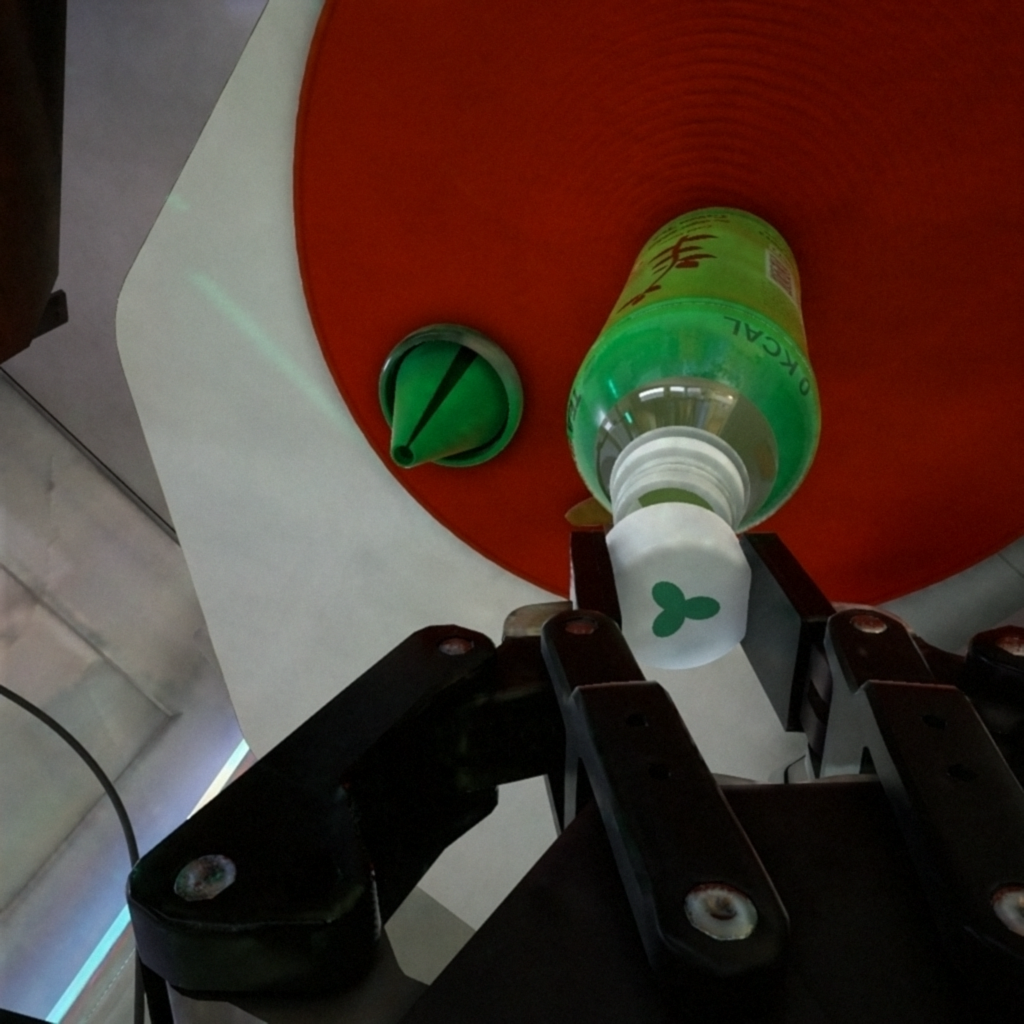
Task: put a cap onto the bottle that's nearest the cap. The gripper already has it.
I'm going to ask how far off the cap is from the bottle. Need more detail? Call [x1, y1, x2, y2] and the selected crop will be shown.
[580, 420, 810, 650]
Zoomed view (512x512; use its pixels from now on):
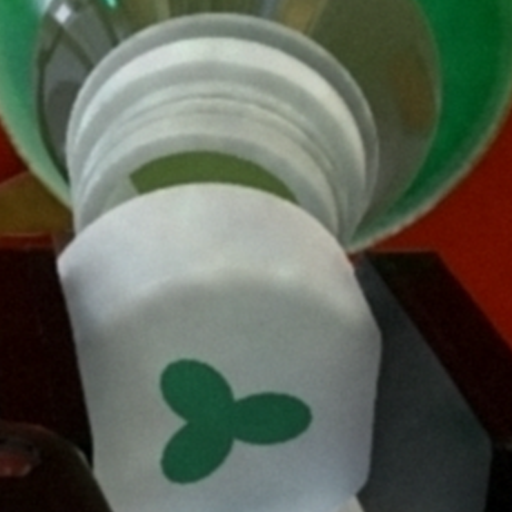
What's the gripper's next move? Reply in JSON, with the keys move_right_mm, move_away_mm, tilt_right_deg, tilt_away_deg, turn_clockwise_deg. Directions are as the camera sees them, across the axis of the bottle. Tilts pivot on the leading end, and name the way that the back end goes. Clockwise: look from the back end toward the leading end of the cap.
{"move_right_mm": -0.4, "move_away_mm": -1.6, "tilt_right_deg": -13, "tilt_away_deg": 4, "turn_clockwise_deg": 0}
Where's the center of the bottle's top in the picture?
[203, 246]
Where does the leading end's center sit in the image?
[195, 324]
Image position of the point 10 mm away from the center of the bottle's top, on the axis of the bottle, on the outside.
[194, 300]
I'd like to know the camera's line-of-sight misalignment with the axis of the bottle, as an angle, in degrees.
31°
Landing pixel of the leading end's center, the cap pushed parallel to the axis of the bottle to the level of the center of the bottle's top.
[205, 260]
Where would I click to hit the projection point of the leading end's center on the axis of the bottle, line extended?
[193, 309]
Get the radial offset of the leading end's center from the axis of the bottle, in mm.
2 mm
